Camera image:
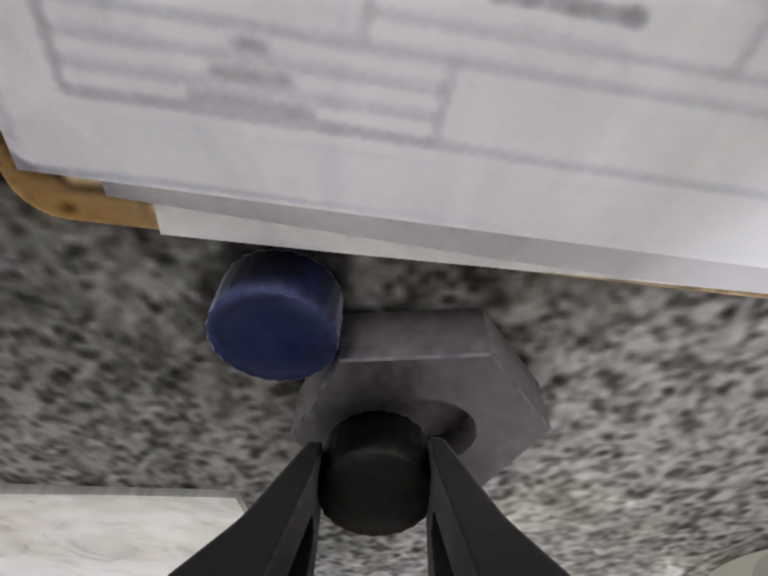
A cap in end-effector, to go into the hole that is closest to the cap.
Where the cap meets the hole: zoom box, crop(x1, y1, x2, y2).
crop(210, 206, 580, 576)
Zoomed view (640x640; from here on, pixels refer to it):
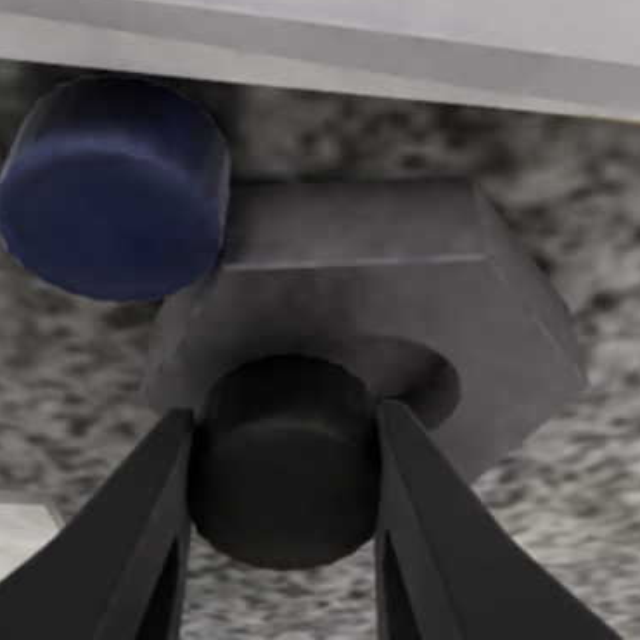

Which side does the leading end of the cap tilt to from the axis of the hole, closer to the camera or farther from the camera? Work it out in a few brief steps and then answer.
If it were straight, the cap would be seen about 58° from end-on
It's seen about 43° from end-on
Its back end leans 58 - 43 = 15° closer to the camera, so its leading end points farther from the camera
So: Farther

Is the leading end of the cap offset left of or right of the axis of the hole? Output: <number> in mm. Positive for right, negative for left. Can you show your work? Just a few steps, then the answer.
Leading end at (288, 424), hole at (360, 395)
Gap along the axis ≈ 3.6 mm
Pushed straight in, it lands at (289, 401)
Its miss has a component of 71.5 px left
Scale that way ≈ 7.38 px/mm
Offset = 71.5 / 7.38 = 9.7 mm
So: -9.7

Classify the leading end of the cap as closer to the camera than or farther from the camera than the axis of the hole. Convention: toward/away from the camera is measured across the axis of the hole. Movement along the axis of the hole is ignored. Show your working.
Leading end at (288, 424), hole at (360, 395)
Gap along the axis ≈ 3.6 mm
Pushed straight in, it lands at (289, 401)
Its miss has a component of 5.8 px farther from the camera
Scale that way ≈ 4.25 px/mm
Offset = 5.8 / 4.25 = 1.4 mm
So: Farther
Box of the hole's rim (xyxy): [261, 333, 461, 448]
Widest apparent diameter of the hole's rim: 201 px
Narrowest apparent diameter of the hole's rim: 114 px
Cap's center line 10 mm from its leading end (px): (287, 482)
